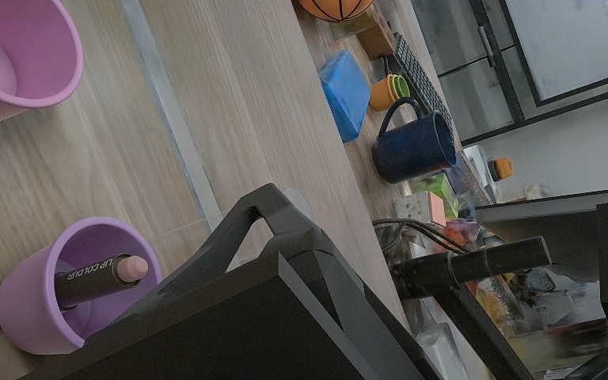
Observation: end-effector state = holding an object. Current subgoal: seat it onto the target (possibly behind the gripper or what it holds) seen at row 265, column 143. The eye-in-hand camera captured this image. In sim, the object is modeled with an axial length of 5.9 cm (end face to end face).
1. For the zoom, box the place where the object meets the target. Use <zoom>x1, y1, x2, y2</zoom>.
<zoom>100, 210, 210, 320</zoom>
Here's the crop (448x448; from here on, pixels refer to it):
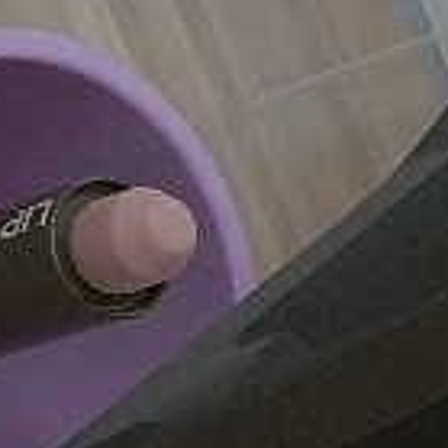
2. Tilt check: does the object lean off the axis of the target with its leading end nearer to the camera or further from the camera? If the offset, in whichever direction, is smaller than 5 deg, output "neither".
neither
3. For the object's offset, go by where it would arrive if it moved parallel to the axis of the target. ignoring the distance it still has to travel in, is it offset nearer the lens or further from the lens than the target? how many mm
nearer the lens, 4.5 mm
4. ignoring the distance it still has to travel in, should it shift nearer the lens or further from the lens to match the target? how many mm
further from the lens, 4.5 mm
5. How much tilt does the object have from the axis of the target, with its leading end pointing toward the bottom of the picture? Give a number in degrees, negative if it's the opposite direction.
1
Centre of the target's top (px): (176,225)
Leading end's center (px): (300,189)
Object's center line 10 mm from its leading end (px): (378,163)
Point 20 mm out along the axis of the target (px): (315,181)
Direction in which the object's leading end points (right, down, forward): [-0.84, 0.30, 0.45]
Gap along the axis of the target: 22.1 mm
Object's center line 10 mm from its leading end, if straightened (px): (376,165)
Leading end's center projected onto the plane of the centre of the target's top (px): (145,238)
